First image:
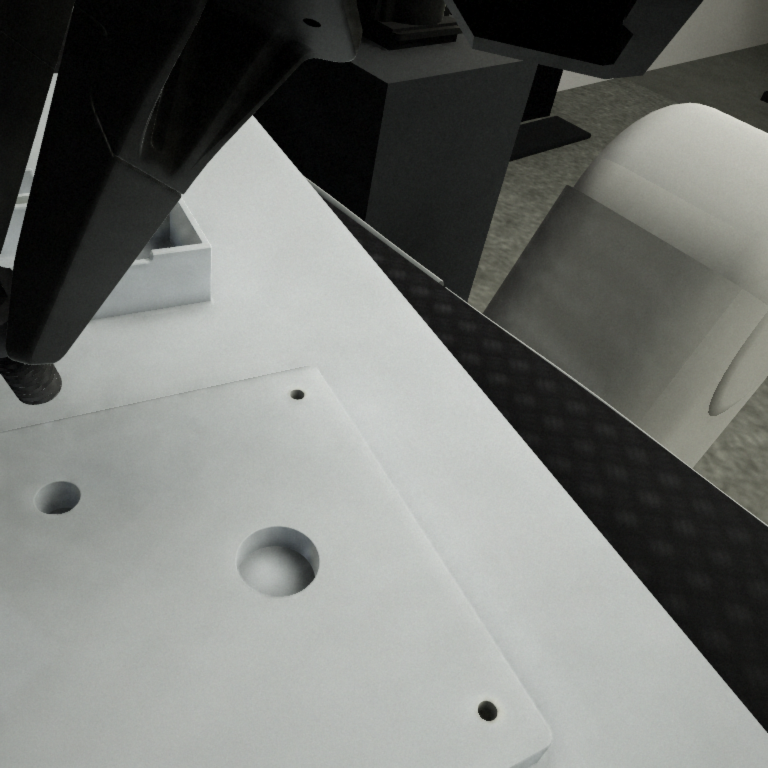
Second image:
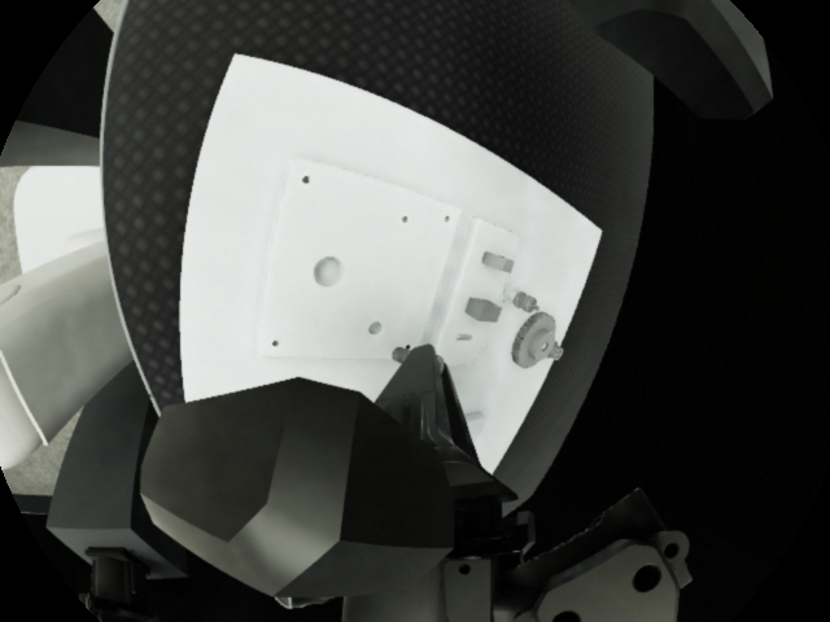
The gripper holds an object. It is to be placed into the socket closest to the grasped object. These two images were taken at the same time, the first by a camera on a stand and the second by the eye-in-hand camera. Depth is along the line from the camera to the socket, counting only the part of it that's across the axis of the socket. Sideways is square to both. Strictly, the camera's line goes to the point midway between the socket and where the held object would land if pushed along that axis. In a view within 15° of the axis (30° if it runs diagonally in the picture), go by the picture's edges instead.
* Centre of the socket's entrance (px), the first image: (57, 497)
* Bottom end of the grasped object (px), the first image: (39, 387)
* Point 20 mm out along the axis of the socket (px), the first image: (44, 432)
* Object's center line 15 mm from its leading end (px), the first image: (11, 343)
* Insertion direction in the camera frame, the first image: [-0.16, 0.73, 0.66]
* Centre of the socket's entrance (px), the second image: (375, 328)
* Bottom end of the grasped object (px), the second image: (397, 353)
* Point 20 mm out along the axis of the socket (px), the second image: (389, 343)
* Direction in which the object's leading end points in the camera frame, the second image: [-0.71, -0.16, 0.68]
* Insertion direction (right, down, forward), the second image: [-0.50, -0.38, 0.77]
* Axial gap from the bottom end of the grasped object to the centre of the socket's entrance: 31.7 mm
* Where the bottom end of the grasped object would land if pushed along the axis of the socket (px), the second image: (374, 328)
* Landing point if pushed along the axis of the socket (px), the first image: (60, 494)
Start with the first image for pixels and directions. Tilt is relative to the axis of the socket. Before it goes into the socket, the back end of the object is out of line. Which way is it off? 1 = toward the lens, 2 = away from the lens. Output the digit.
1
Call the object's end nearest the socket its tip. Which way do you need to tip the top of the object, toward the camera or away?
away
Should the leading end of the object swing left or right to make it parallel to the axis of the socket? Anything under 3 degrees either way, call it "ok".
Left
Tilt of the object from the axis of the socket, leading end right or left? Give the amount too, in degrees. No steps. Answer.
Right, 11 degrees
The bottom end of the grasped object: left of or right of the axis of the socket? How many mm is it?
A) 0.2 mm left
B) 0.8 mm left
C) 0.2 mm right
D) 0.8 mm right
D
